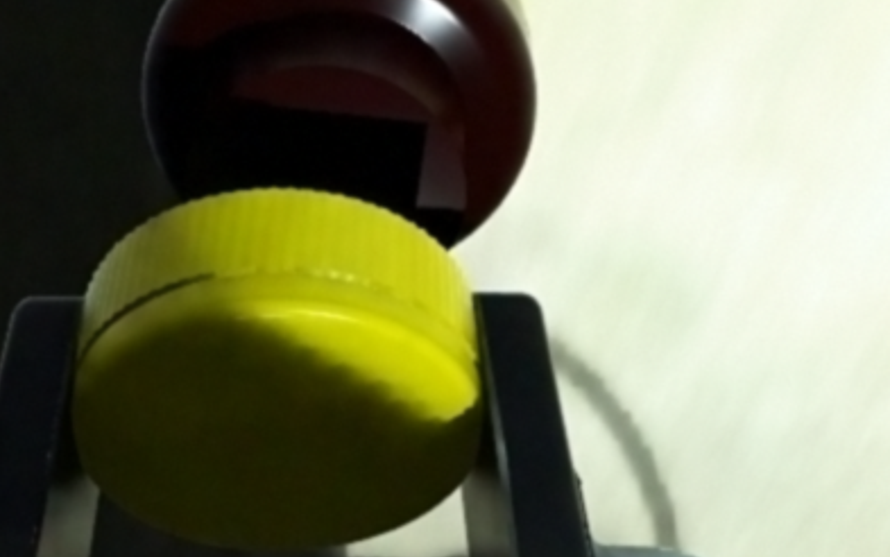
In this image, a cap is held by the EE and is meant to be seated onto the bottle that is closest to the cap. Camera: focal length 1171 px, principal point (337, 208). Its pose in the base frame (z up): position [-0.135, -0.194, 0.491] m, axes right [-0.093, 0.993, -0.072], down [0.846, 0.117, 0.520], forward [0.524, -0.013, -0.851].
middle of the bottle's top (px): (323, 194)
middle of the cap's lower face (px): (280, 329)
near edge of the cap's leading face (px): (309, 187)
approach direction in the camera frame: [0.07, -0.52, 0.85]
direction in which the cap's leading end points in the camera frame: [-0.02, -0.69, 0.73]
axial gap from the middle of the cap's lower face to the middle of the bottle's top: 17.7 mm
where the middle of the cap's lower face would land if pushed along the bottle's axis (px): (298, 236)
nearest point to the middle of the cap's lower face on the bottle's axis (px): (309, 284)
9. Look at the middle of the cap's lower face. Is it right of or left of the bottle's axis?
left
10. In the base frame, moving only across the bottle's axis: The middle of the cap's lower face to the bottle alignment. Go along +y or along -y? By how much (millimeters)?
+y, 2.5 mm
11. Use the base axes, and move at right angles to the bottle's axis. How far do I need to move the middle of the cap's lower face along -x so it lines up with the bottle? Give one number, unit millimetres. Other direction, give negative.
+6.1
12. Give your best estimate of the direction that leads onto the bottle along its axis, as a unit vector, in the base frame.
[0.00, 0.00, -1.00]
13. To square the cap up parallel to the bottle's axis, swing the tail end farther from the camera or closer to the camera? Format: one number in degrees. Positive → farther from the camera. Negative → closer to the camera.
-11
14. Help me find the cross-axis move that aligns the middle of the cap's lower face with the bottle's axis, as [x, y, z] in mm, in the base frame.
[-6.1, 2.5, 0.0]
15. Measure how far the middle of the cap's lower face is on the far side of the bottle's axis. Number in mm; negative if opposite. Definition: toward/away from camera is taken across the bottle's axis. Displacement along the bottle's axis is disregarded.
+6.2
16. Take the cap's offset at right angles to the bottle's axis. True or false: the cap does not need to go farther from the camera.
True
